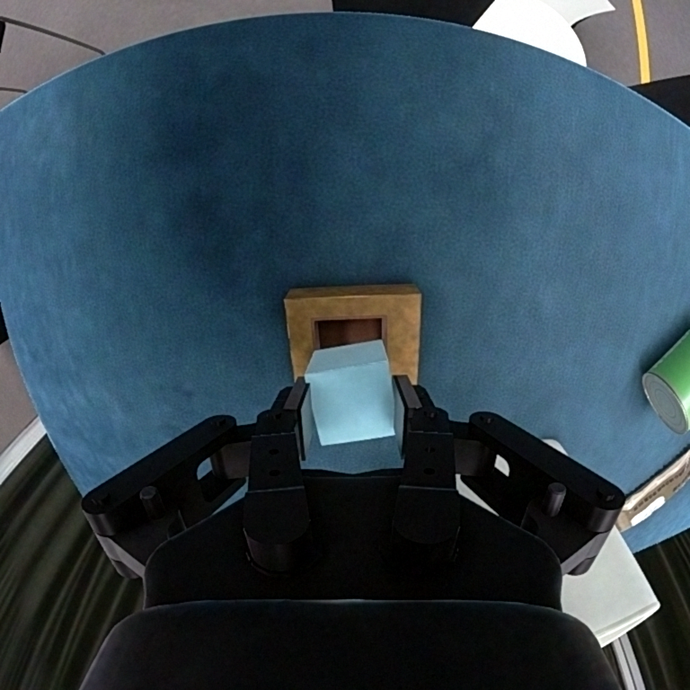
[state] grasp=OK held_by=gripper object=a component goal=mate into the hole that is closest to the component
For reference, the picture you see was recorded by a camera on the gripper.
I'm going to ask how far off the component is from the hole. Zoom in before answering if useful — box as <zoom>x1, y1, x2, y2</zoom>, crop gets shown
<zoom>240, 280, 430, 470</zoom>
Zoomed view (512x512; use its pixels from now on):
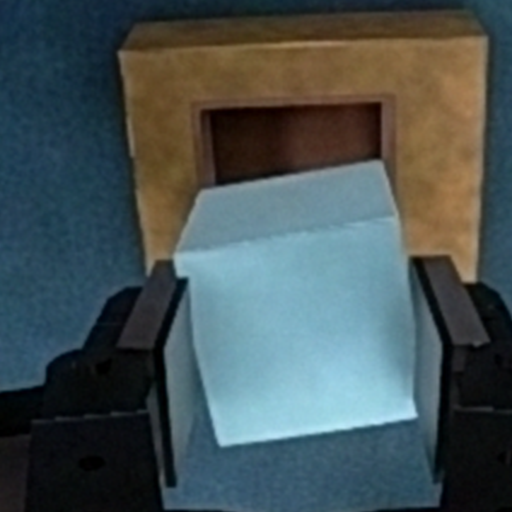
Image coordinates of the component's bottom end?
(305, 260)
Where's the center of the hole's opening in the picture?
(297, 189)
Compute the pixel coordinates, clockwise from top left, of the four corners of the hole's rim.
(198, 109), (387, 101), (387, 264), (214, 270)
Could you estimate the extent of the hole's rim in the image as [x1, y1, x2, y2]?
[198, 101, 387, 270]
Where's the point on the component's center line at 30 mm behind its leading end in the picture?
(304, 323)
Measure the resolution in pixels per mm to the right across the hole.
4.8
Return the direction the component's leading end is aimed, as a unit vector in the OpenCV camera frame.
[0.03, -0.26, 0.97]
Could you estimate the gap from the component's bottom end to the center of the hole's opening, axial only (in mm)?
14.6 mm
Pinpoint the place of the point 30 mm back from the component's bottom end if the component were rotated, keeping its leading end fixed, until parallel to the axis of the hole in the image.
(306, 352)
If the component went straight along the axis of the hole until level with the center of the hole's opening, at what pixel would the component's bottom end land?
(305, 224)
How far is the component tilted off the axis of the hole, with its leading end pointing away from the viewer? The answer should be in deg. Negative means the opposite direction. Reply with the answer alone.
11
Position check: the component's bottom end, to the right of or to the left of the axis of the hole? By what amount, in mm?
right, 1.8 mm
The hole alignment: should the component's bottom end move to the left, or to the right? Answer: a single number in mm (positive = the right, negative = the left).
-1.8
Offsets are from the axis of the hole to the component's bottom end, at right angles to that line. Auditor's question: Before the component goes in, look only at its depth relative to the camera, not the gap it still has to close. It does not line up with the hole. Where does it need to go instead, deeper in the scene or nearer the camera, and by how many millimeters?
Nearer the camera, 8.1 mm
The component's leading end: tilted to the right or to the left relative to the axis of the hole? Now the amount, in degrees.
right, 1 deg
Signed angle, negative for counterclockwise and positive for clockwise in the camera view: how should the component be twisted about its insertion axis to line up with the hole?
8°
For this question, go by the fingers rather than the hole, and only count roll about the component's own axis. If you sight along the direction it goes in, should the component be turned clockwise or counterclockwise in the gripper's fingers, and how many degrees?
Clockwise, 9 degrees
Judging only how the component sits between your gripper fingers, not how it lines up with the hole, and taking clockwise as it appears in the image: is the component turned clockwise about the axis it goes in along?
No
